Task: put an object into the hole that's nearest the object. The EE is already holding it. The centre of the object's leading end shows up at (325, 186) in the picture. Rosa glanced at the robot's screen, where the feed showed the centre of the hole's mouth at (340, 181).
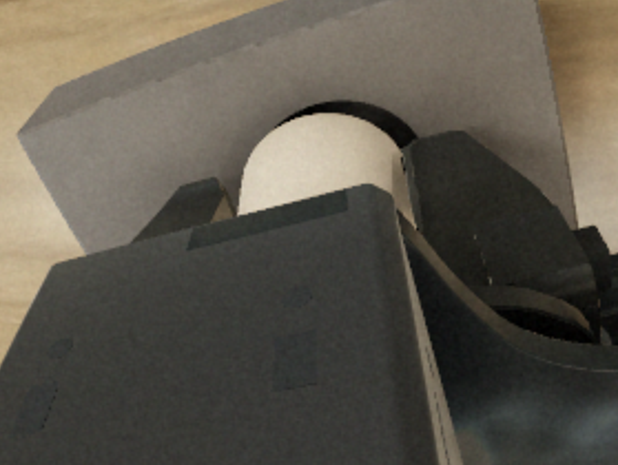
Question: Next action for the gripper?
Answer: Shift the object 3 mm to the right. Then guide it straight in.
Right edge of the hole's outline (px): (429, 175)
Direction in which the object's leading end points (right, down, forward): [-0.07, -0.53, 0.84]
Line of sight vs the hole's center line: 30°
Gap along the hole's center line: 2 mm
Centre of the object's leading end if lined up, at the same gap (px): (341, 186)
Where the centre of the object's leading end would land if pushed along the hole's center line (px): (325, 181)
